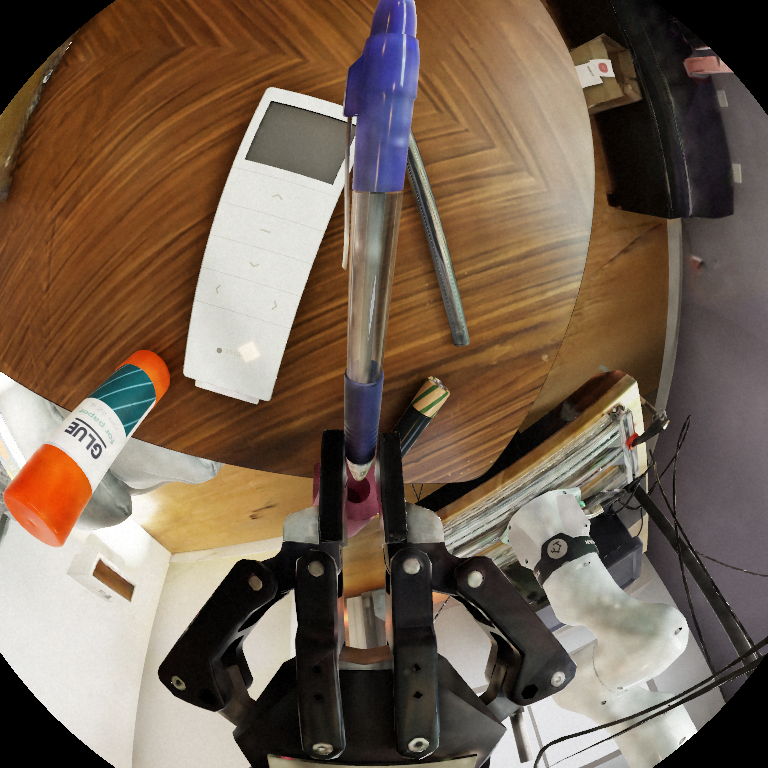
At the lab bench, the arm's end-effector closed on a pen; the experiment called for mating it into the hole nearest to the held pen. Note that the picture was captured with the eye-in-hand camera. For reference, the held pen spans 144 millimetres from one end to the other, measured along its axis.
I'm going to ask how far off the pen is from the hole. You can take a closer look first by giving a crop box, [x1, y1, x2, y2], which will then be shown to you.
[310, 430, 420, 540]
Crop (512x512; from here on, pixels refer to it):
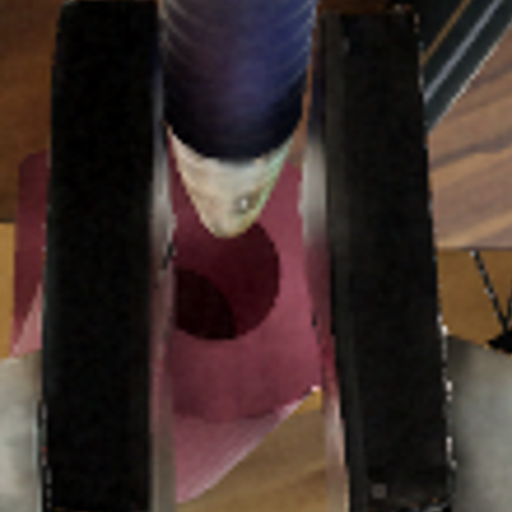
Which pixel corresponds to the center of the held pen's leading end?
(228, 219)
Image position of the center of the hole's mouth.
(213, 270)
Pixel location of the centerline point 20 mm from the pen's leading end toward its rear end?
(233, 92)
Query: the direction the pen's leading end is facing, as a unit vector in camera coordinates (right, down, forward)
[-0.08, 0.71, 0.70]
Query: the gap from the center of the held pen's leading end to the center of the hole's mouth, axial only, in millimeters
4
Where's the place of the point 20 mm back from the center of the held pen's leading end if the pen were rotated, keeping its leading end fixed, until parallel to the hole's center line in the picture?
(291, 120)
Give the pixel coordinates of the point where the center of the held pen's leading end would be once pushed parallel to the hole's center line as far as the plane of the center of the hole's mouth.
(217, 236)
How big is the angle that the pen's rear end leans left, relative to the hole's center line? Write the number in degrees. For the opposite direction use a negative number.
13
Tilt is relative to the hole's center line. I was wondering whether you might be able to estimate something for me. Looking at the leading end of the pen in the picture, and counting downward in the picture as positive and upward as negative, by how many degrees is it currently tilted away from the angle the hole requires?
+6°
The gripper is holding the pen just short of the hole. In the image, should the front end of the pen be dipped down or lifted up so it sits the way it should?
up
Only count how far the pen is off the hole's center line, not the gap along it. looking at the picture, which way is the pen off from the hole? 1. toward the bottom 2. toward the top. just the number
2
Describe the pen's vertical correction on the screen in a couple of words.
Move it down
